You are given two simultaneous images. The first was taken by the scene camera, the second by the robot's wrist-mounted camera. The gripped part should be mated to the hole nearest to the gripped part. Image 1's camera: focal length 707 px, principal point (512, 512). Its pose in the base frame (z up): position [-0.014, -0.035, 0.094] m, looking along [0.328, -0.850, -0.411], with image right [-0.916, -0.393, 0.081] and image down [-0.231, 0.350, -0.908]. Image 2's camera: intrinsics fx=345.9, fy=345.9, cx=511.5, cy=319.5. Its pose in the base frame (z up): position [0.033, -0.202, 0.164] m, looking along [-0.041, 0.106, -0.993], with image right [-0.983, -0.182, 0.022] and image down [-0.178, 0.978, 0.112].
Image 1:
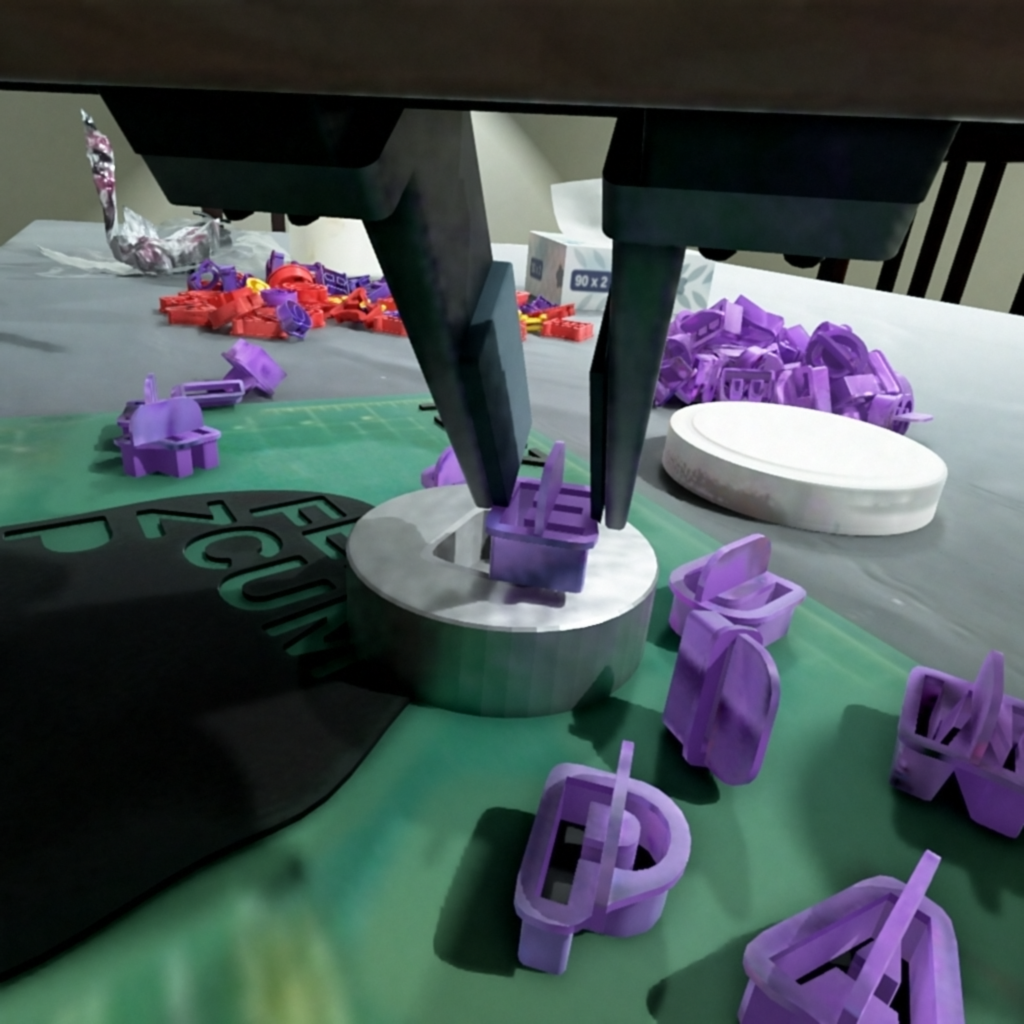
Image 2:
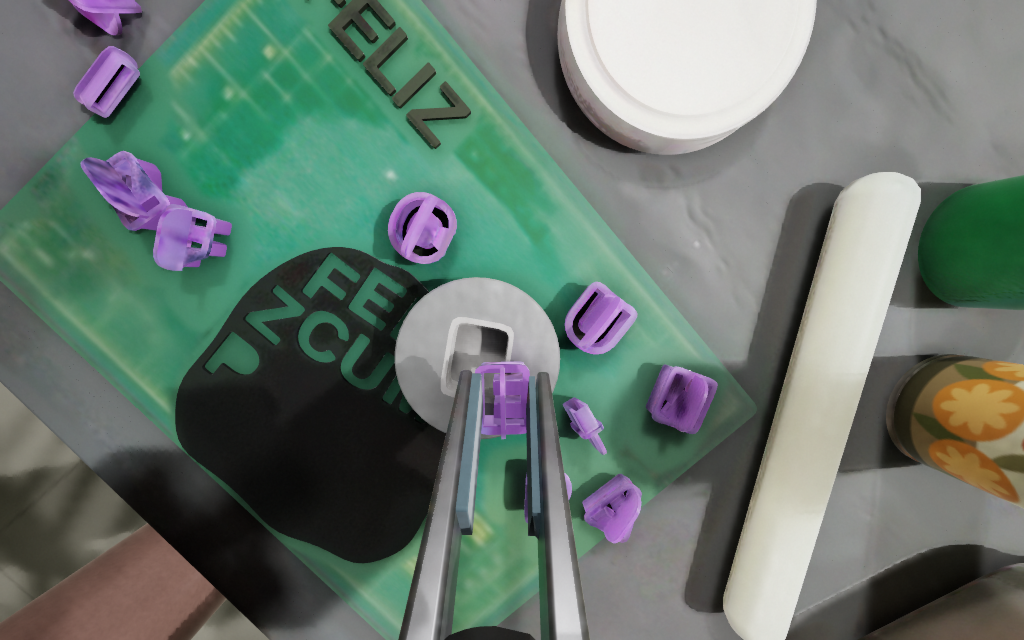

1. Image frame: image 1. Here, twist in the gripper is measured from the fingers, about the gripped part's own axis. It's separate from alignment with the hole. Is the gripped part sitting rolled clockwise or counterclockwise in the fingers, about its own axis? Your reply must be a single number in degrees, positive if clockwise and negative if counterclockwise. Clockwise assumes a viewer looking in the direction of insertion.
-2.5
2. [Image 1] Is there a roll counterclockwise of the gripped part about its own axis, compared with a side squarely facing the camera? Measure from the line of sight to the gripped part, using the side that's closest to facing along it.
No
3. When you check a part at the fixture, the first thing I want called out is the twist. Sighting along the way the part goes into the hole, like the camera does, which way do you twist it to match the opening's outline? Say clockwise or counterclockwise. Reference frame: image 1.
clockwise
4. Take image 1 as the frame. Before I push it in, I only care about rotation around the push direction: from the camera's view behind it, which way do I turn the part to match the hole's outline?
Clockwise
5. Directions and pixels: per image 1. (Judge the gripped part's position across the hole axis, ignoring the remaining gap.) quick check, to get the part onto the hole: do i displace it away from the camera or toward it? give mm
away from the camera, 13.0 mm
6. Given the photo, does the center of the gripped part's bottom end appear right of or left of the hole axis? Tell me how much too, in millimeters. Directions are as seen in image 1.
Right, 8.9 mm
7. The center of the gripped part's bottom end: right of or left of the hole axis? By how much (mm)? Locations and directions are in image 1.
Right, 8.9 mm
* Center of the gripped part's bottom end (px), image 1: (544, 557)
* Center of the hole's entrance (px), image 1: (504, 541)
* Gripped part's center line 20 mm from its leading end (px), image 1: (553, 466)
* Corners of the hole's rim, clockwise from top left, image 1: (424, 555), (484, 506), (575, 529), (528, 584)
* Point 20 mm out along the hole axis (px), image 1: (511, 457)
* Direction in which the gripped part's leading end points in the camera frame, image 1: [-0.07, 0.90, 0.42]
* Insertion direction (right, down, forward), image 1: [-0.08, 0.91, 0.41]
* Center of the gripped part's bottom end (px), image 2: (503, 390)
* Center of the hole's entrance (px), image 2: (477, 360)
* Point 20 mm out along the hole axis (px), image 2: (473, 373)
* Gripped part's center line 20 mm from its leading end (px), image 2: (503, 408)
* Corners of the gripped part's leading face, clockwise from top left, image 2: (480, 362), (525, 361), (526, 417), (482, 418)
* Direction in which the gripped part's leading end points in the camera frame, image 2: [-0.01, -0.13, 0.99]
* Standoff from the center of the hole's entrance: 3.8 mm
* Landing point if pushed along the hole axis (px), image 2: (503, 387)
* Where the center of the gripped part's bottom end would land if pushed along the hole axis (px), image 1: (542, 574)
